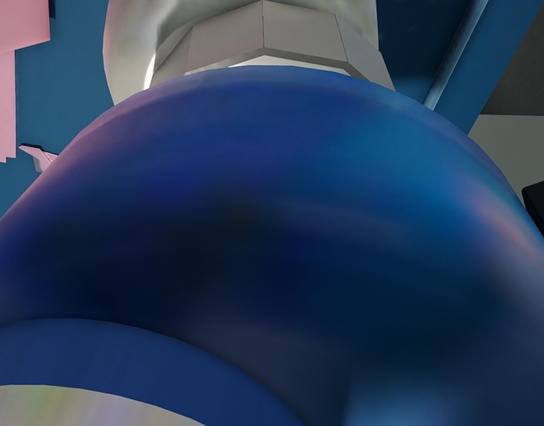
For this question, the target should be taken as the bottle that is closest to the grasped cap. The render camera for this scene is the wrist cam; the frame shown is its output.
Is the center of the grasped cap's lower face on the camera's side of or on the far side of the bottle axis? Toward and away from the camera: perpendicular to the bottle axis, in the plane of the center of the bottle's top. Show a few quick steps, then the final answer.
Leading end at (267, 305), bottle at (270, 178)
Gap along the axis ≈ 41.6 mm
Pushed straight on, it lands at (263, 120)
Its miss has a component of 58.6 px towards the camera
Scale that way ≈ 4.39 px/mm
Offset = 58.6 / 4.39 = 13.3 mm
=> Camera's side
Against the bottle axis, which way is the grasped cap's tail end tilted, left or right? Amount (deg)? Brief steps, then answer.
Leading end at (267, 305)
10 mm back along its center line: (259, 370)
If it were straight, that would be at (268, 379)
The difference has a component of 8.4 px left
At about 9.28 px/mm, that's 8.4 / 9.28 = 0.9 mm
Its tail end leans asin(0.9 / 10) = 5° that way, so its leading end points right
=> Left, 5 deg
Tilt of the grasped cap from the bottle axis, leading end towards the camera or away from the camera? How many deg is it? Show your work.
If it were straight, the grasped cap would be seen about 52° from end-on
It's seen about 43° from end-on
Its tail end leans 52 - 43 = 9° towards the camera, so its leading end points away from the camera
=> Away, 9 deg
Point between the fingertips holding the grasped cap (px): (258, 312)
